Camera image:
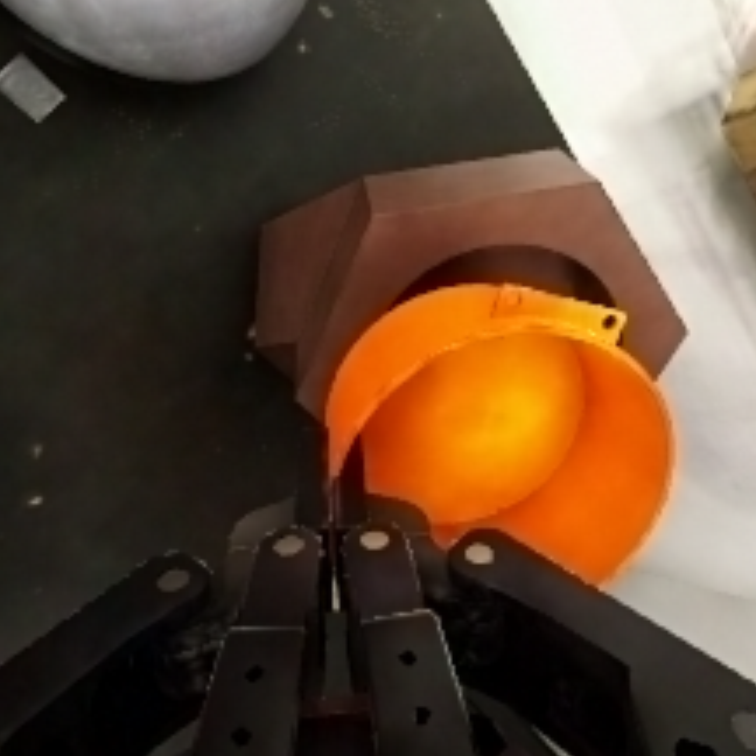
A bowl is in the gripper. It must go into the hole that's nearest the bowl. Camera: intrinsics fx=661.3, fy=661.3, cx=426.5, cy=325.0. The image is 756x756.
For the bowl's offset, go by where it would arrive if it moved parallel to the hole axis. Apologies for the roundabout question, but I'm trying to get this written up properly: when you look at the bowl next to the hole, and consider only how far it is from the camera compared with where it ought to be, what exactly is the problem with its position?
It's too close to the camera

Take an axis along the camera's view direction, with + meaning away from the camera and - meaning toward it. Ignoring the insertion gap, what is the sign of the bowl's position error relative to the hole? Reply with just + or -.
-

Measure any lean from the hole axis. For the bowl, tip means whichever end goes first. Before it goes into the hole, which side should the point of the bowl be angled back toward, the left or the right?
It should be angled back toward the right.

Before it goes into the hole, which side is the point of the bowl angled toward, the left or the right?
It's angled toward the left.

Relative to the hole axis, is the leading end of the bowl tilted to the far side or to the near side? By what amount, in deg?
Far side, 6°

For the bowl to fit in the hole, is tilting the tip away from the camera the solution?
No

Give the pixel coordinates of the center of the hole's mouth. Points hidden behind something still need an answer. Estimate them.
(497, 365)

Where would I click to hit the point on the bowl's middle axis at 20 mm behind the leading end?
(480, 446)

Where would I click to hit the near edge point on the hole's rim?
(456, 255)

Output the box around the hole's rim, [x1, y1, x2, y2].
[368, 244, 622, 466]

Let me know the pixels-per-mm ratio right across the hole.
3.0

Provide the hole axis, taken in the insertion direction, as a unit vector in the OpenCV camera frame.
[-0.15, -0.48, 0.86]

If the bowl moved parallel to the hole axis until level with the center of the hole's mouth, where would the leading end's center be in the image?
(445, 362)

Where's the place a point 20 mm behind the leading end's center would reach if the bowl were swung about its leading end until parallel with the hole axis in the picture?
(476, 455)
